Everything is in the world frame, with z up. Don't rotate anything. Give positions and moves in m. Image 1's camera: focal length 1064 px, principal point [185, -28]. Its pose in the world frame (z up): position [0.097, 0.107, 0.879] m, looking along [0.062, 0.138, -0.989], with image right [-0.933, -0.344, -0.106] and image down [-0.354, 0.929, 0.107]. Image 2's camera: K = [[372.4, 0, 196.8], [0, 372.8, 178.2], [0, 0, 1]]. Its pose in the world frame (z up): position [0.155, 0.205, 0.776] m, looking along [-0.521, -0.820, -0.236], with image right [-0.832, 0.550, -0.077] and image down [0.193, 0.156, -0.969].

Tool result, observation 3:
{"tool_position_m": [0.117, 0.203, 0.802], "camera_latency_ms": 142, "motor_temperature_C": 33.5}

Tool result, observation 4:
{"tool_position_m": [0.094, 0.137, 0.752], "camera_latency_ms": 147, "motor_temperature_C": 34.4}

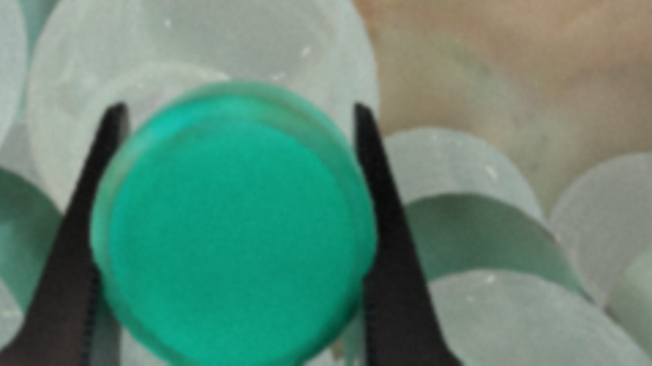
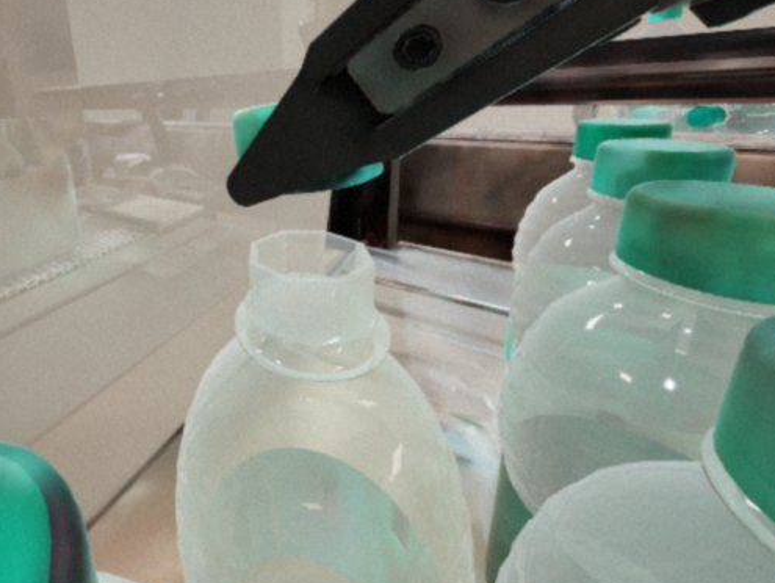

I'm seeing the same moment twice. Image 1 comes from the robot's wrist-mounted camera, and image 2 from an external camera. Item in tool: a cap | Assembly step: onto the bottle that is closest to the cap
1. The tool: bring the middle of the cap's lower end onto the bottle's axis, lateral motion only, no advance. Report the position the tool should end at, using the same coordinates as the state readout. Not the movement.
[0.103, 0.145, 0.752]
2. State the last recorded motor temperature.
34.4 C
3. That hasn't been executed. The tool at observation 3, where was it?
[0.117, 0.203, 0.802]
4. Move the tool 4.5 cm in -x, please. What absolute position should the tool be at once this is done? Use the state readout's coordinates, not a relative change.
[0.049, 0.137, 0.752]
